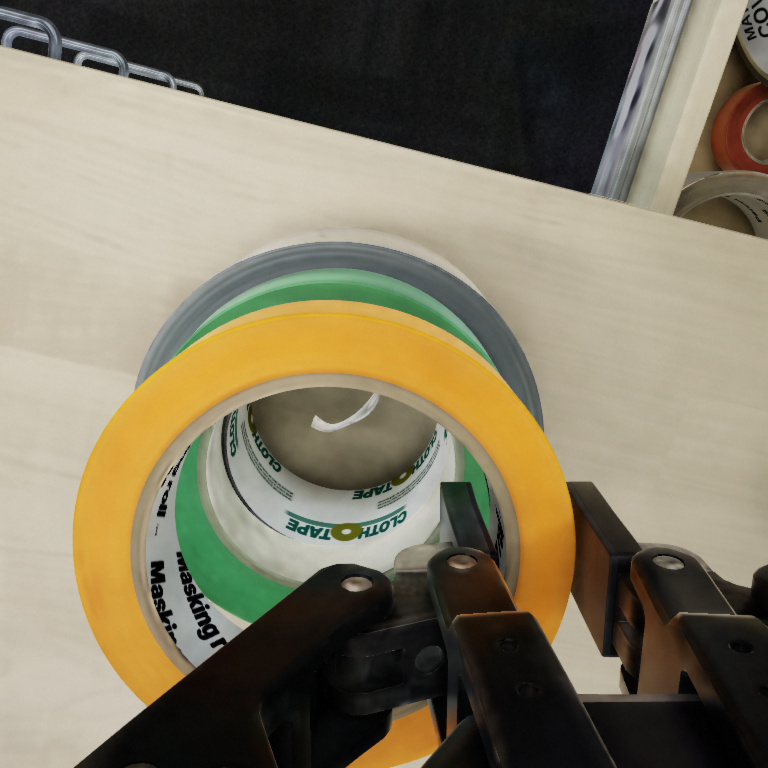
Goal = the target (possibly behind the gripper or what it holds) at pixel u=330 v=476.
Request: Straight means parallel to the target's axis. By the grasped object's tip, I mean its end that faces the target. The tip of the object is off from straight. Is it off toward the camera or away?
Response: away
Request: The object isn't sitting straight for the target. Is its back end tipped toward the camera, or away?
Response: Toward
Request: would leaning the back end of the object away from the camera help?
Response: yes
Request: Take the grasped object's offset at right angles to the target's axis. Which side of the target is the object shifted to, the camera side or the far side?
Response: The camera side, 8.1 mm.
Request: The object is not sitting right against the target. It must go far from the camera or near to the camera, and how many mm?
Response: Far from the camera, by 8.1 mm.
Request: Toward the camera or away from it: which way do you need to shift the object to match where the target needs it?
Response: Away
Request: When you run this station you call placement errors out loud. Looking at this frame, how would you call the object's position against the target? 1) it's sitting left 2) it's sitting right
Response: 2
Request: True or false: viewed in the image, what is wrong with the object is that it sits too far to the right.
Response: True
